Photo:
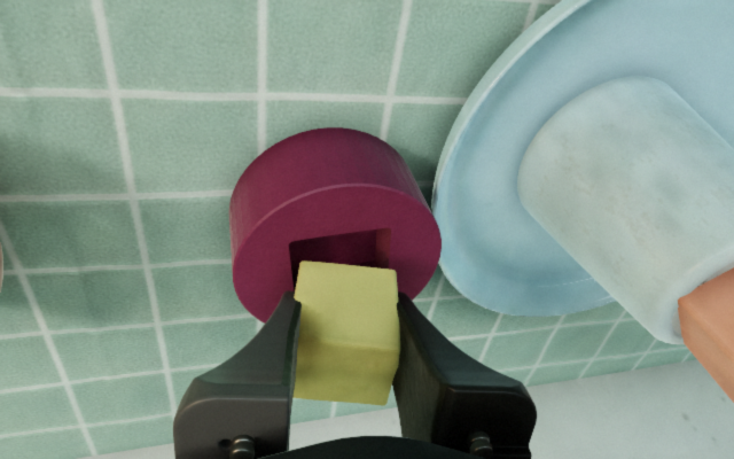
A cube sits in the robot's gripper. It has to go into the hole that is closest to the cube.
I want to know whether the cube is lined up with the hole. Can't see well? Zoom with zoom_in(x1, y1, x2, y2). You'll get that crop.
zoom_in(260, 140, 530, 410)
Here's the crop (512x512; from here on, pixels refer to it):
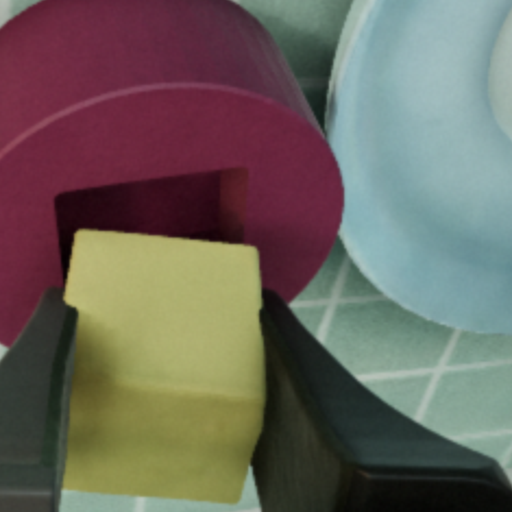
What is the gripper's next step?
Tilt the cube's back end 14 deg to the right and 4 deg further from the camera, pivoting on its leading end. Roll it 5 deg anticlockwise, as seen from its back end. Shift the cube 1.6 mm to the right and 6.9 mm nearer to the camera. Then push it straight in.
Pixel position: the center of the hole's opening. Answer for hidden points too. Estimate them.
(154, 246)
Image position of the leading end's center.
(160, 299)
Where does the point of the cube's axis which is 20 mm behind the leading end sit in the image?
(154, 382)
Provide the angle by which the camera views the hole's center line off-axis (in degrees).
47 deg
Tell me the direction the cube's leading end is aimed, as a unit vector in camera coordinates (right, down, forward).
[0.02, -0.65, 0.76]
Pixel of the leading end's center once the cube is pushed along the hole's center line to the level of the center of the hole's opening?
(152, 271)
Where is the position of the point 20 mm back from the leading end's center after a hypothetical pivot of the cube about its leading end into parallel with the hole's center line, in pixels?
(182, 381)
